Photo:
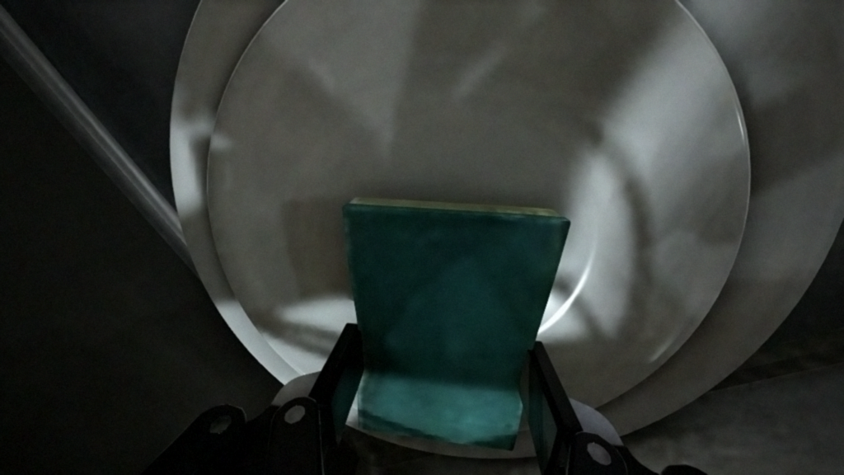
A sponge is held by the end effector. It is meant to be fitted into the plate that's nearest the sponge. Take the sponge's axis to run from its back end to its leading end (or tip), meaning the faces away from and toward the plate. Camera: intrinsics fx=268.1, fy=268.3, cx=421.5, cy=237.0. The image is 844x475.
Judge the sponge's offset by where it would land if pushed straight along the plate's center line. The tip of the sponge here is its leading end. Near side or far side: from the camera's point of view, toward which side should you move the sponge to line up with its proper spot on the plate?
Near side
